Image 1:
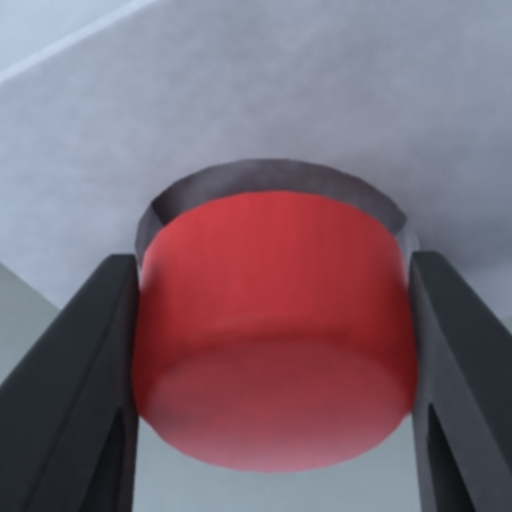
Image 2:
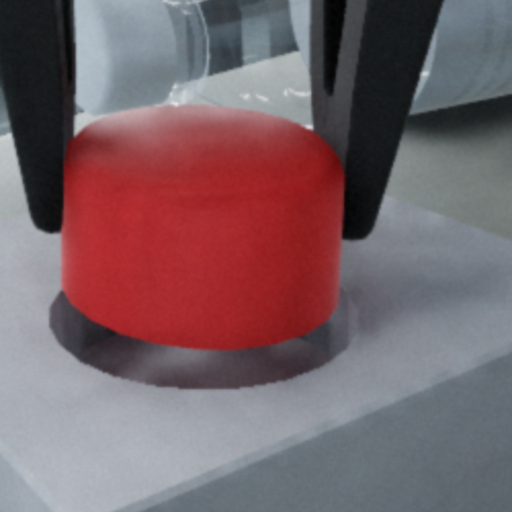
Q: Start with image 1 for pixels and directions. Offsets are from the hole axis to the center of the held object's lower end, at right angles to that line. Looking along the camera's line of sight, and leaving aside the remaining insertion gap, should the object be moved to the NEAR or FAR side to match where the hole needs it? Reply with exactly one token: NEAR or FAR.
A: FAR
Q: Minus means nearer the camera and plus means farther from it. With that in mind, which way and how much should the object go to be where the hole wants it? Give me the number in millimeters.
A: +0.6 mm
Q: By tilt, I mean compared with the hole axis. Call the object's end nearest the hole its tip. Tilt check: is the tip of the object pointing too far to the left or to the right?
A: left
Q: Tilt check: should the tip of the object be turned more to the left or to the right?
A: right
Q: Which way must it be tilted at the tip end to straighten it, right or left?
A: right
